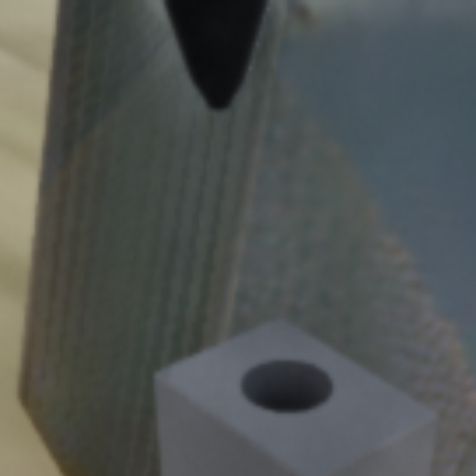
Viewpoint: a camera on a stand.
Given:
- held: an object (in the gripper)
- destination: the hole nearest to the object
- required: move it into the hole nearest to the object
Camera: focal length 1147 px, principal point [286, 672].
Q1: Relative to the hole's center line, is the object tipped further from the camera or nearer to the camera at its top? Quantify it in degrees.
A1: Nearer, 1°
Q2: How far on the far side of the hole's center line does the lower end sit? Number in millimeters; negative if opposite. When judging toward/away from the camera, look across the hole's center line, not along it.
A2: -1.6
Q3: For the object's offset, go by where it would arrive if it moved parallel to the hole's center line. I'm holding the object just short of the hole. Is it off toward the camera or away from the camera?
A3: It's off toward the camera.
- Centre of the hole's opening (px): [287, 385]
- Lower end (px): [219, 105]
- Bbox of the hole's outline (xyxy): [240, 360, 333, 412]
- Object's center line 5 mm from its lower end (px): [217, 52]
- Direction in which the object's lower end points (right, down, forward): [-0.02, 0.67, 0.74]
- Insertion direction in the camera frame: [-0.02, 0.68, 0.73]
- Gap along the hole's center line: 33.9 mm
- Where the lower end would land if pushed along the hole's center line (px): [224, 392]
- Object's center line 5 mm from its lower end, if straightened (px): [218, 52]
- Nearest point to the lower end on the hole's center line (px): [295, 100]
